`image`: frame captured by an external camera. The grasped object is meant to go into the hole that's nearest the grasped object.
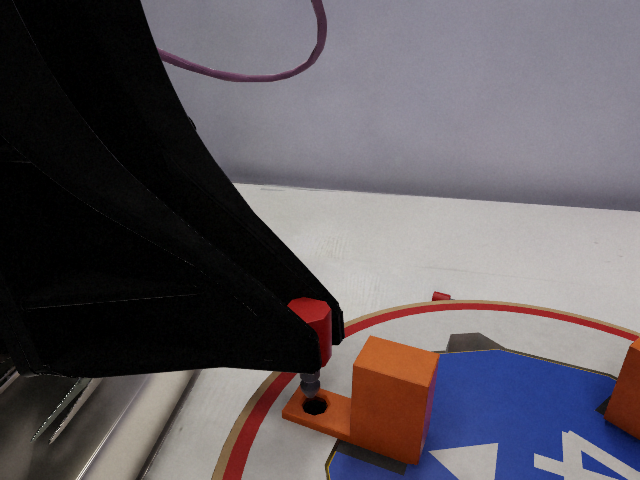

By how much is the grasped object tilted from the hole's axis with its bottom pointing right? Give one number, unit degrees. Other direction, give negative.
1
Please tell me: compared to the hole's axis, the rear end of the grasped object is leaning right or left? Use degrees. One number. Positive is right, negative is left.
-1
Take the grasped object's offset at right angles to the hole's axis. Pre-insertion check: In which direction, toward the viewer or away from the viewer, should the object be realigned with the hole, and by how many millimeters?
Away from the viewer, 1.8 mm
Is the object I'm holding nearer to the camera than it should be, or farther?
It's nearer than it should be.
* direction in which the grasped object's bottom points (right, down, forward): [0.02, 0.90, 0.44]
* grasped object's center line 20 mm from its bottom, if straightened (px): (310, 342)
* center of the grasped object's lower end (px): (310, 395)
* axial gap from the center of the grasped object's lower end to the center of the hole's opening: 4.8 mm
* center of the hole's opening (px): (314, 403)
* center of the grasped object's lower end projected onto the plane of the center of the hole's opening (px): (310, 407)
